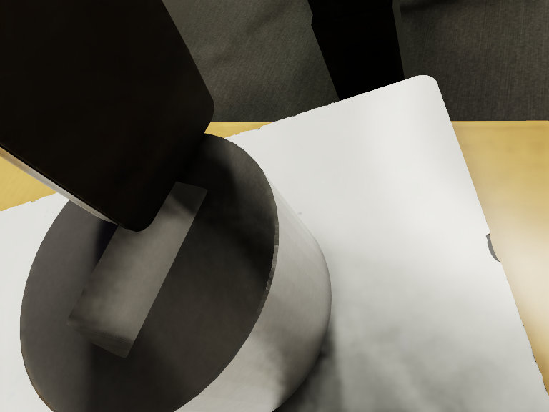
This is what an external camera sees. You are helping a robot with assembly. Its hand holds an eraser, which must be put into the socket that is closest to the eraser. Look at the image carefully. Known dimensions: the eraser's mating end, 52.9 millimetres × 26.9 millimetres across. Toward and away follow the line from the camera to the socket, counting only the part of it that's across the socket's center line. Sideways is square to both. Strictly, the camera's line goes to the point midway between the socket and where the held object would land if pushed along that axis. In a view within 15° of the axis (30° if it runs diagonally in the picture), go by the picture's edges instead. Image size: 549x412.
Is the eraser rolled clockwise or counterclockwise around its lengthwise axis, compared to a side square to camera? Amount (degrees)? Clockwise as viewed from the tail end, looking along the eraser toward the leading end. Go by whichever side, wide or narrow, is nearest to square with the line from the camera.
Counterclockwise, 22.1 degrees
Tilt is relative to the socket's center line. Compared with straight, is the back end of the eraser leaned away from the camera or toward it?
Toward the camera
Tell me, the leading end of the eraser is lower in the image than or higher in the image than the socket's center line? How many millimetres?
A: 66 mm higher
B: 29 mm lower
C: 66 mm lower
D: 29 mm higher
D
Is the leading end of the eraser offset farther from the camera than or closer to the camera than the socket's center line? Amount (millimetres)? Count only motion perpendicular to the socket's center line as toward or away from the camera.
Farther, 18 mm
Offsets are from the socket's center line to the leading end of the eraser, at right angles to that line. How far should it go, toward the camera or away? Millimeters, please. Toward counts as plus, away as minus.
+18 mm
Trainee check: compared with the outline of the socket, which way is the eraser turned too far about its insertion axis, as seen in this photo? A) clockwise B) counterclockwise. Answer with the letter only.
A
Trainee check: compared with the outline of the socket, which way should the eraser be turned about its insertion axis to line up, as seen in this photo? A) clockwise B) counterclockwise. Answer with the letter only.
B
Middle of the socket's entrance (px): (136, 256)
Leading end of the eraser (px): (153, 159)
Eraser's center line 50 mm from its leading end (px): (52, 51)
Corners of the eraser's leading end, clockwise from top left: (158, 98), (216, 114), (148, 231), (88, 205)
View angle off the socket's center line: 46.0 degrees
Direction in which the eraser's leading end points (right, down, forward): [0.21, 0.40, 0.89]
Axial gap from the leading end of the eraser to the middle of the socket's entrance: 3 mm
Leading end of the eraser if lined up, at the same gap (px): (129, 253)
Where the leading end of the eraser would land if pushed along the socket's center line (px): (159, 164)
